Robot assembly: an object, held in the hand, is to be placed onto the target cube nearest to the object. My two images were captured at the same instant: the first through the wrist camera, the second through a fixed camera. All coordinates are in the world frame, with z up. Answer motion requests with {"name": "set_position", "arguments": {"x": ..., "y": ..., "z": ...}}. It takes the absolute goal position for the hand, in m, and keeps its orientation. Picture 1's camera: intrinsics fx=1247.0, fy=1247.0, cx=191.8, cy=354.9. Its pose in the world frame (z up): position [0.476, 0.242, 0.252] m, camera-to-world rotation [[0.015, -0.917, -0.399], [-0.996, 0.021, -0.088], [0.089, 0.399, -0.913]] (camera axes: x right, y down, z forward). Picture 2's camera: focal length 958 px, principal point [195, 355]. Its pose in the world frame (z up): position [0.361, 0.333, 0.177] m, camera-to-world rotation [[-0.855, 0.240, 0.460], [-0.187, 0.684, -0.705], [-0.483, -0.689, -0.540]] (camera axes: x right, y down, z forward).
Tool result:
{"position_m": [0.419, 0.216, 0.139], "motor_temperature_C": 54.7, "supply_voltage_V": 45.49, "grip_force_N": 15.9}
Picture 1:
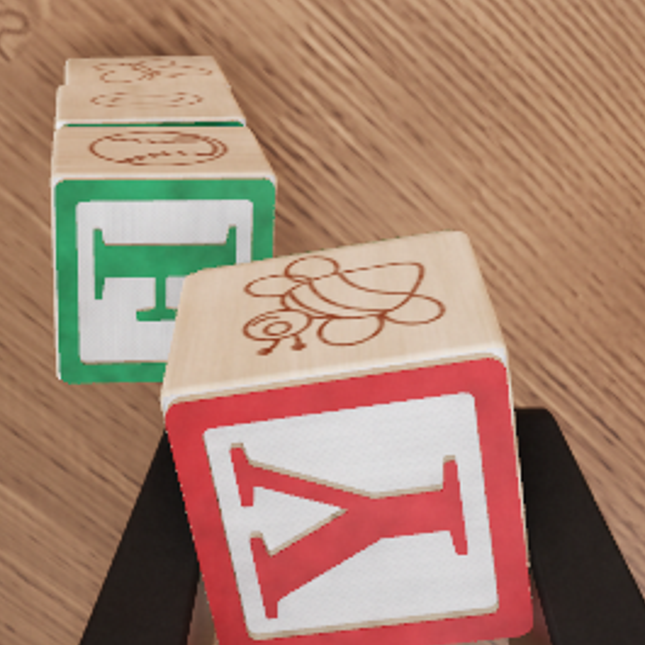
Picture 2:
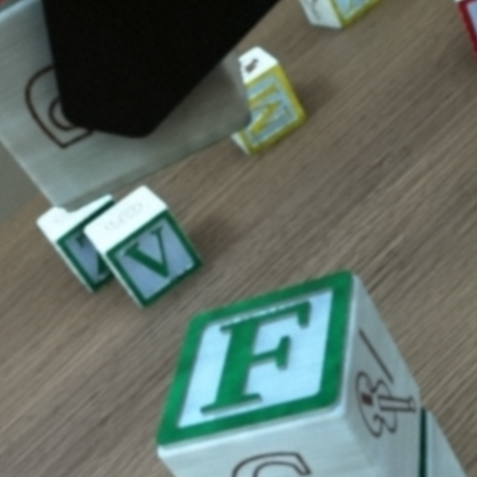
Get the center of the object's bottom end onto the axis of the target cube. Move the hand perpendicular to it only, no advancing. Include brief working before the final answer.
Now at [0.419, 0.216, 0.139]
Move by [-0.002, 0.017, 0.000]
x: 0.419 - 0.002 = 0.417
y: 0.216 + 0.017 = 0.233
z: 0.139 + 0.000 = 0.139
So: {"name": "set_position", "arguments": {"x": 0.417, "y": 0.233, "z": 0.139}}
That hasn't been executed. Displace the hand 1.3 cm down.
{"name": "set_position", "arguments": {"x": 0.419, "y": 0.216, "z": 0.126}}
